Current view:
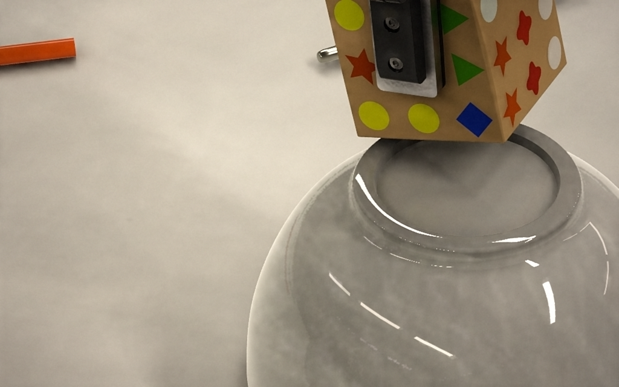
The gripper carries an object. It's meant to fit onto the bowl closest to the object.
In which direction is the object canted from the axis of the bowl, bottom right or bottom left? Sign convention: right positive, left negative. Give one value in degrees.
13
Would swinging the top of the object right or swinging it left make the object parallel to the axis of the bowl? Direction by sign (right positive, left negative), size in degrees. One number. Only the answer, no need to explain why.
13
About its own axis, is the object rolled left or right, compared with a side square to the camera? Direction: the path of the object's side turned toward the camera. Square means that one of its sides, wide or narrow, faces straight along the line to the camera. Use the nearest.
Left
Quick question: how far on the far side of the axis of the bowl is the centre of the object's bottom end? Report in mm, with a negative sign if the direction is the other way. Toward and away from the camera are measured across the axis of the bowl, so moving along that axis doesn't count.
32.8
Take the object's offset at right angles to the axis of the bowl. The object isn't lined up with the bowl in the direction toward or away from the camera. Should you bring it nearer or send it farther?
Nearer
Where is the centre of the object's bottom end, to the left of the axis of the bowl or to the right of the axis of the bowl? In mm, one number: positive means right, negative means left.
-1.2
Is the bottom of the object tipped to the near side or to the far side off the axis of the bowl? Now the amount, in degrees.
7° to the near side
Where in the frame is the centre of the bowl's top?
[466, 186]
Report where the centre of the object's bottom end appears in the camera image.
[464, 102]
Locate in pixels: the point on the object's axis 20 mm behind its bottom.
[451, 48]
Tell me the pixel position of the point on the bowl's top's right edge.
[558, 188]
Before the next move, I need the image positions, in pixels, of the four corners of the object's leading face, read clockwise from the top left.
[426, 62], [568, 64], [505, 145], [358, 140]
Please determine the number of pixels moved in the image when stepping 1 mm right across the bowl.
3.1
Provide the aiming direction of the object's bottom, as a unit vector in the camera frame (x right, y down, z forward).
[0.24, 0.85, 0.47]
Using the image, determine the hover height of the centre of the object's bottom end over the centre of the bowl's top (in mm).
10.4
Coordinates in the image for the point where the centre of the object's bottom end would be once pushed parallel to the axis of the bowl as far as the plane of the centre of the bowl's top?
[463, 127]
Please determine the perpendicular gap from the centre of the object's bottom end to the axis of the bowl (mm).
32.8
